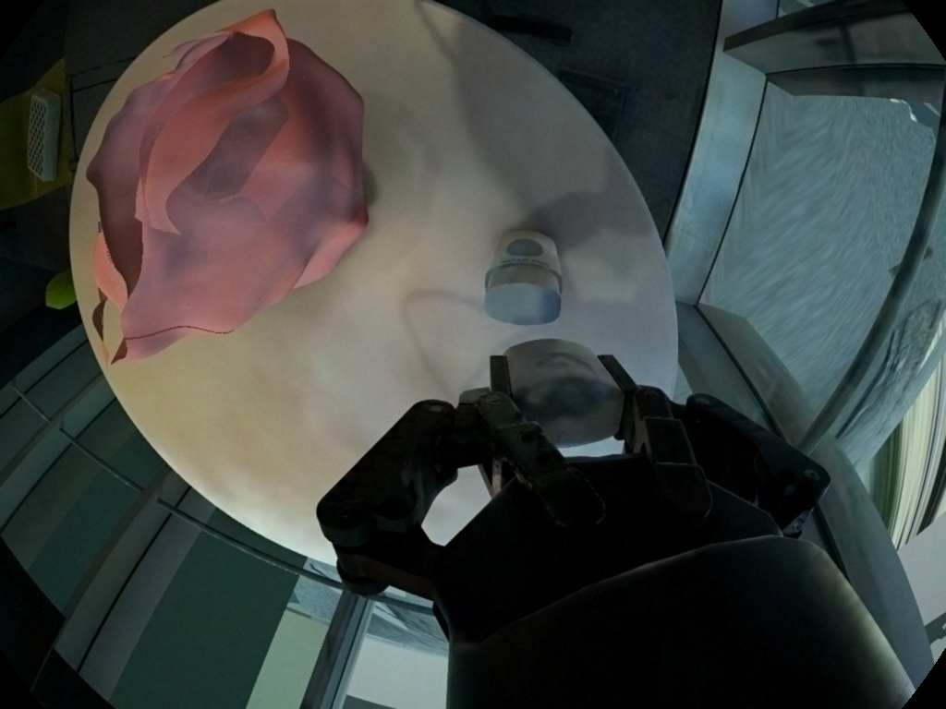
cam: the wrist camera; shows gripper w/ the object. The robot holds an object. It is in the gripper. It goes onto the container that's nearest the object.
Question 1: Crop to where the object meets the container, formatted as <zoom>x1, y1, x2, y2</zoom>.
<zoom>390, 290, 630, 530</zoom>
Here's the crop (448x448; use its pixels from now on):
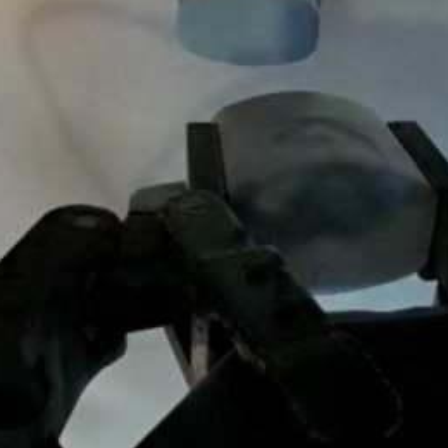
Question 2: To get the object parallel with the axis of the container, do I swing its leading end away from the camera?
no
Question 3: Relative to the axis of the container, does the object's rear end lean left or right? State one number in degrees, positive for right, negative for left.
7
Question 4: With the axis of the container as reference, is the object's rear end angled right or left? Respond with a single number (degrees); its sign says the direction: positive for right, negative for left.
7
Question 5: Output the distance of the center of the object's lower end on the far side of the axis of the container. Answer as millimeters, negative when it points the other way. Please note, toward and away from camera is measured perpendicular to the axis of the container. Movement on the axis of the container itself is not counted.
15.4
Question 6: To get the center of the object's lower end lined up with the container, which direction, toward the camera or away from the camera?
toward
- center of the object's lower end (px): [297, 146]
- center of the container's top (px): [247, 28]
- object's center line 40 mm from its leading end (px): [326, 225]
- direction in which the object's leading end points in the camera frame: [0.03, -0.36, 0.93]
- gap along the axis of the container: 35.6 mm
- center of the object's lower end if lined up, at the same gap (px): [243, 92]
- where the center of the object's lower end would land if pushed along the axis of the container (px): [294, 76]
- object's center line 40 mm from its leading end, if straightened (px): [300, 257]
